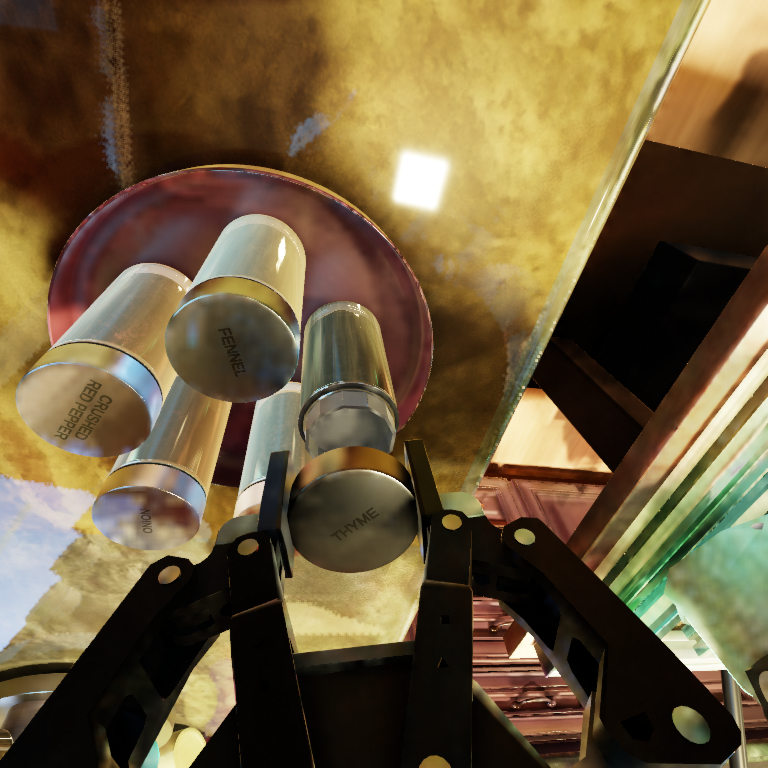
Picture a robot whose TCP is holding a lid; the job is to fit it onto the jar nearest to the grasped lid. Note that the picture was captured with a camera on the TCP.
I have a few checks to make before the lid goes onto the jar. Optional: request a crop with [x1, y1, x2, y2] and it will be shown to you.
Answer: [190, 300, 440, 550]
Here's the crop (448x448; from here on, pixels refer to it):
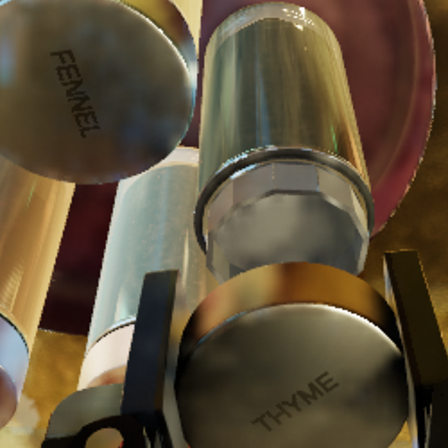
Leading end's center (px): [292, 356]
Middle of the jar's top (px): [287, 252]
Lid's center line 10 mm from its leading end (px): [294, 391]
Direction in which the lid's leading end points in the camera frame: [-0.11, -0.41, 0.90]
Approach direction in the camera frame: [-0.11, -0.58, 0.81]
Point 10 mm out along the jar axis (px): [290, 283]
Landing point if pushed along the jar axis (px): [284, 244]
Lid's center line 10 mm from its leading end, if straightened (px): [295, 399]
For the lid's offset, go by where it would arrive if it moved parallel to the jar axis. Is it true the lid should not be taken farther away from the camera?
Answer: No
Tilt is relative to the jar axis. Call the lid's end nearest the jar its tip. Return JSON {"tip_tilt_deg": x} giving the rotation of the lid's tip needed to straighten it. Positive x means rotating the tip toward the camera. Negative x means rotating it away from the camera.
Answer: {"tip_tilt_deg": 10.9}
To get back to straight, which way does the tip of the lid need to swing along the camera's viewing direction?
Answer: Toward the camera
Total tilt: 10.9 deg
